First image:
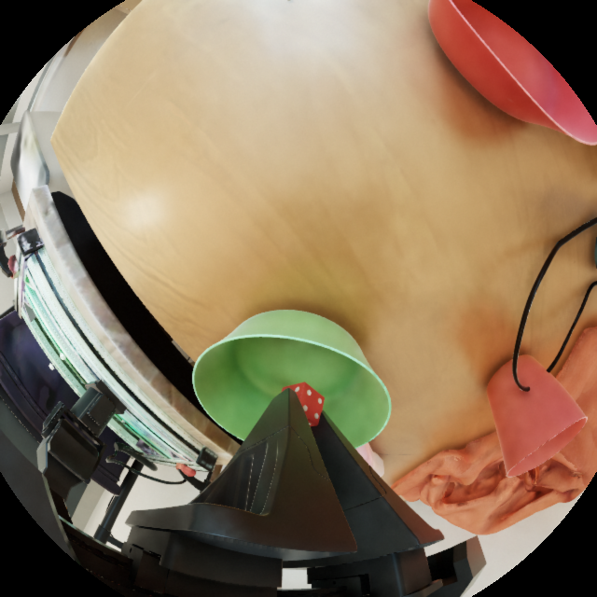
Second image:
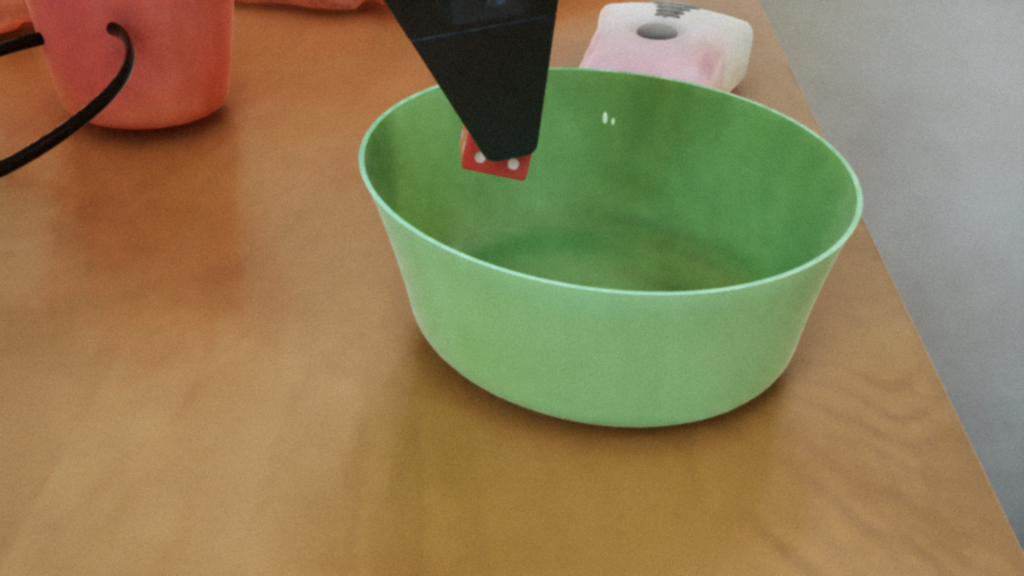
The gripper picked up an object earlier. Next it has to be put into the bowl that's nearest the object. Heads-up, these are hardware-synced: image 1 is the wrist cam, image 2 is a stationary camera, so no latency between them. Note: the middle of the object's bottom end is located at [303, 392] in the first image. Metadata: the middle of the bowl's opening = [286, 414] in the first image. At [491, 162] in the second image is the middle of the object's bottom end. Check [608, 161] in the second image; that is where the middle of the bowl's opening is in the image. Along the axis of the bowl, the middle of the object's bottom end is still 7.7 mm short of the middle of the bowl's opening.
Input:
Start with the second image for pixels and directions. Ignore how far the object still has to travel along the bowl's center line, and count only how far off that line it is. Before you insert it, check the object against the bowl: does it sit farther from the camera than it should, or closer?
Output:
Closer

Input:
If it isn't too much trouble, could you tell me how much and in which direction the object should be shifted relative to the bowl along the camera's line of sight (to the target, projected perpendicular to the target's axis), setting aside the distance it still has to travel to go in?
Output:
22 mm away from the camera

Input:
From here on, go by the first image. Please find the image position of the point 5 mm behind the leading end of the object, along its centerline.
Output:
[301, 401]

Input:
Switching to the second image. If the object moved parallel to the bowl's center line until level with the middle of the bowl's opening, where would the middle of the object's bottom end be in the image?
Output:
[489, 193]

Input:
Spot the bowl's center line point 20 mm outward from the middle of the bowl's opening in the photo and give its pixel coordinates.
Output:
[617, 83]

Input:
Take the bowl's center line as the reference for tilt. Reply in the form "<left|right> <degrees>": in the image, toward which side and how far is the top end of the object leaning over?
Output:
right 10

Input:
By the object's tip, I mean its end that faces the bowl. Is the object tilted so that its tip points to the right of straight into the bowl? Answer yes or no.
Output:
no

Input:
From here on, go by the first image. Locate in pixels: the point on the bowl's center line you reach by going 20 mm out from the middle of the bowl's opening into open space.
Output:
[279, 443]

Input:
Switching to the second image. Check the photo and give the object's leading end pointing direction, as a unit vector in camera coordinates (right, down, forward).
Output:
[-0.24, 0.86, 0.46]

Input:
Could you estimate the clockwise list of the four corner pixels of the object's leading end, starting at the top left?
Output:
[458, 143], [519, 156], [525, 182], [460, 169]

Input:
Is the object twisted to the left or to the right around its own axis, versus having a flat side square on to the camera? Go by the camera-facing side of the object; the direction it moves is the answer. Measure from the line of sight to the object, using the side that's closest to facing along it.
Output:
right

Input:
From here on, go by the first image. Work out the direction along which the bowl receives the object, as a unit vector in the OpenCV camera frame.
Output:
[0.15, -0.47, 0.87]

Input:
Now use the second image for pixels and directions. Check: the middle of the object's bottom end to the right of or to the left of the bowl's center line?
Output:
left

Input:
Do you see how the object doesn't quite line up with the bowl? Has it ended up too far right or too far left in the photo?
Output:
It's ended up too far left.

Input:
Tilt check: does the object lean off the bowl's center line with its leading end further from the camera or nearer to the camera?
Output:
nearer

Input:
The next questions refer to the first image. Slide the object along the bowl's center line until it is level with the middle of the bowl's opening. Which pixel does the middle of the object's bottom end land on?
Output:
[306, 379]

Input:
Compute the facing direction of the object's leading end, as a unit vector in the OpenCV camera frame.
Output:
[0.26, -0.60, 0.76]
